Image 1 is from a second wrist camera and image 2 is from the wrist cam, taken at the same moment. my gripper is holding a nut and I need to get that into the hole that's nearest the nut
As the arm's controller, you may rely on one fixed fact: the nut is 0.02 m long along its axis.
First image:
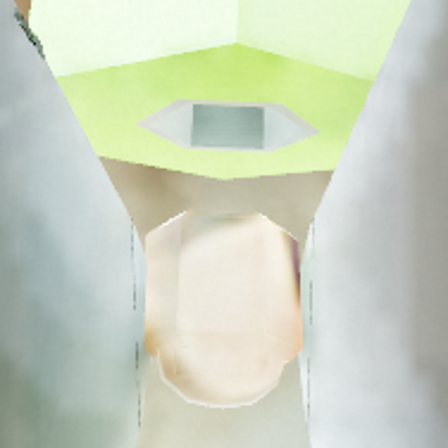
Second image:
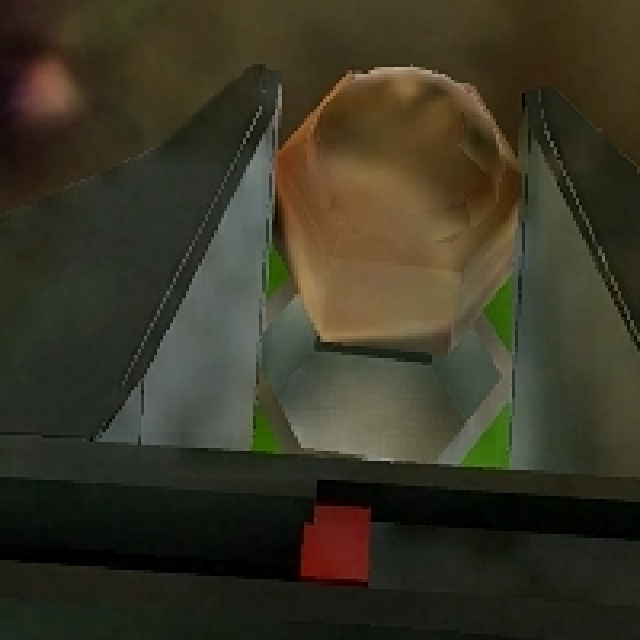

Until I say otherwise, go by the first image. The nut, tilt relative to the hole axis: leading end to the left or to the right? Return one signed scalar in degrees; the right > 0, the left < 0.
-0.8

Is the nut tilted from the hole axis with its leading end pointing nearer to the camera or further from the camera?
Further

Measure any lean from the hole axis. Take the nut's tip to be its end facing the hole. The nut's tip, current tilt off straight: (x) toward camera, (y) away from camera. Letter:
y
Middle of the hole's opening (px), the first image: [228, 128]
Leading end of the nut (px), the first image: [222, 230]
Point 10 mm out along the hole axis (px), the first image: [225, 201]
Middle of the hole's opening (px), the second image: [375, 361]
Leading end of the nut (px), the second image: [392, 263]
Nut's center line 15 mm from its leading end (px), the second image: [404, 160]
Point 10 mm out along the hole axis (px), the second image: [385, 289]
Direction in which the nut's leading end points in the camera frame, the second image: [-0.02, 0.63, 0.78]
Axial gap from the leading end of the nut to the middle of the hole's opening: 13.7 mm
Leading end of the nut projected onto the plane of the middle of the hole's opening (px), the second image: [379, 364]
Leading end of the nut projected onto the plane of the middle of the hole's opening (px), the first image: [225, 127]
